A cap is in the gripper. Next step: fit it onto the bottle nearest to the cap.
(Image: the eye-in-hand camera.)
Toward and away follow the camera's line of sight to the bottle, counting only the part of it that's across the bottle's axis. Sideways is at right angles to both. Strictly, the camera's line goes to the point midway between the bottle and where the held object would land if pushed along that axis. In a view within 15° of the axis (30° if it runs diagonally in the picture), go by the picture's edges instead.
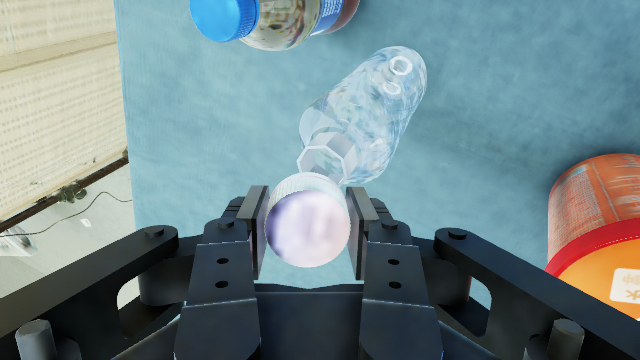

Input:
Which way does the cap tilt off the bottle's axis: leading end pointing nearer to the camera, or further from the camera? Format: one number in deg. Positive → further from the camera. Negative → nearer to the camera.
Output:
25
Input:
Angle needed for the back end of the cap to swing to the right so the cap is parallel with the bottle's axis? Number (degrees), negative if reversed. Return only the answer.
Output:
-12
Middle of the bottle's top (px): [321, 169]
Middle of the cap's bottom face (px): [307, 209]
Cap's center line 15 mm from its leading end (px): [307, 224]
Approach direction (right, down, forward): [0.37, -0.48, 0.79]
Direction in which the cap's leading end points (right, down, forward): [-0.03, -0.30, 0.95]
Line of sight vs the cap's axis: 22°
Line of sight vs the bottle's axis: 36°
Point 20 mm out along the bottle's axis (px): [304, 189]
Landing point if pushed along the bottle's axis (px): [335, 172]
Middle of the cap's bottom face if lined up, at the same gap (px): [292, 205]
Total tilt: 27°
